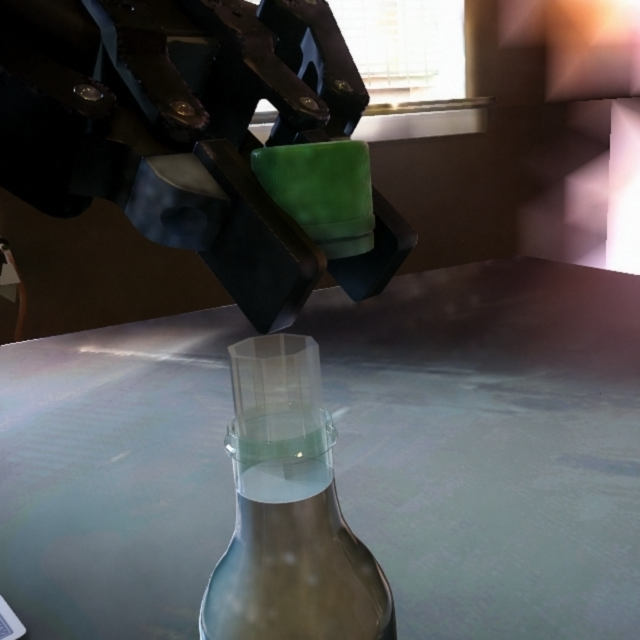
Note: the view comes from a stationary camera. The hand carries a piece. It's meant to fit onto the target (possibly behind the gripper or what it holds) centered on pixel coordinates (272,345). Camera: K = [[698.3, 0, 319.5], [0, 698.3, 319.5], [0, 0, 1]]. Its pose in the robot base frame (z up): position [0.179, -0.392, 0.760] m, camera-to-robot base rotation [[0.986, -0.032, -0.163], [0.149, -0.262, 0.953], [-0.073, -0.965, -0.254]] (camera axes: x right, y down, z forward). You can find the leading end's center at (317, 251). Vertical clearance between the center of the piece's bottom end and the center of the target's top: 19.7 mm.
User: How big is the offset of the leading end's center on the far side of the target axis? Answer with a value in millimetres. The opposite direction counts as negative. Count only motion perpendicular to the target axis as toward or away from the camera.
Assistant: 3.2
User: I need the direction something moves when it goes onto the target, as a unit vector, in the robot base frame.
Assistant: [0.00, 0.00, -1.00]
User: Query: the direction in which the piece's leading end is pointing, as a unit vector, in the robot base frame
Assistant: [0.01, 0.00, -1.00]
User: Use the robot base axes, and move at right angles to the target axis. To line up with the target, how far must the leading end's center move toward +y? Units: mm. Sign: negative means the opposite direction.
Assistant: -5.4
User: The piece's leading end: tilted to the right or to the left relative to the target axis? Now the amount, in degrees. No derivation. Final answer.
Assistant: 0°
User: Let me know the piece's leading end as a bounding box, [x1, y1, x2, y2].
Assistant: [260, 241, 373, 262]
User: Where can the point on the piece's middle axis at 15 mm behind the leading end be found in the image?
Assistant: (311, 182)
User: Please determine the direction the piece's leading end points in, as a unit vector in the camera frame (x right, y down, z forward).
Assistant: [0.08, 0.96, 0.26]
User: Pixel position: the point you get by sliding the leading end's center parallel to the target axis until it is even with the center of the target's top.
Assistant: (323, 337)
